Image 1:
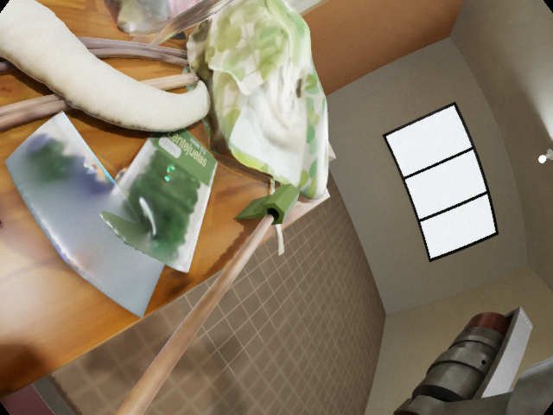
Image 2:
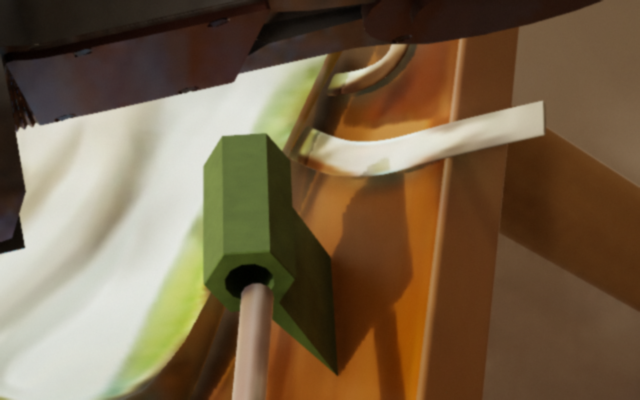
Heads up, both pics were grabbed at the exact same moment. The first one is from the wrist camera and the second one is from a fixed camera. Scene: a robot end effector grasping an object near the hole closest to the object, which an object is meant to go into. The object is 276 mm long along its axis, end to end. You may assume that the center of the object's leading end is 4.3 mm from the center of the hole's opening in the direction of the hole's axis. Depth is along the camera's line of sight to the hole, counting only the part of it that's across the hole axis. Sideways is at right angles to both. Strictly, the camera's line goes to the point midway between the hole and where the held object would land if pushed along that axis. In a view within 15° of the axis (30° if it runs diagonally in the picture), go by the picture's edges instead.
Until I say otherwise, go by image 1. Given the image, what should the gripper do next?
Tilt the object's rear end 5.3 degrees to the far side, pivoting on its leading end. Shift the object 2.3 mm to the near side. Then push it straight in.
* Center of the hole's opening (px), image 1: [272, 214]
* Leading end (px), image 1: [269, 218]
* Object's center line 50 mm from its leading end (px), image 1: [249, 246]
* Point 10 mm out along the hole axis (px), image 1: [268, 219]
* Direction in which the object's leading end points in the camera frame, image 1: [0.27, -0.39, 0.88]
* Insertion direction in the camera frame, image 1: [0.35, -0.43, 0.83]
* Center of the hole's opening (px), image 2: [249, 282]
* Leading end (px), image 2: [257, 294]
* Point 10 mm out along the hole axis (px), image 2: [250, 306]
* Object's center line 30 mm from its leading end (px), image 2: [251, 366]
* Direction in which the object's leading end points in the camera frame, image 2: [0.04, -0.61, 0.79]
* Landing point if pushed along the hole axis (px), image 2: [257, 284]
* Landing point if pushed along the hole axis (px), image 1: [270, 216]
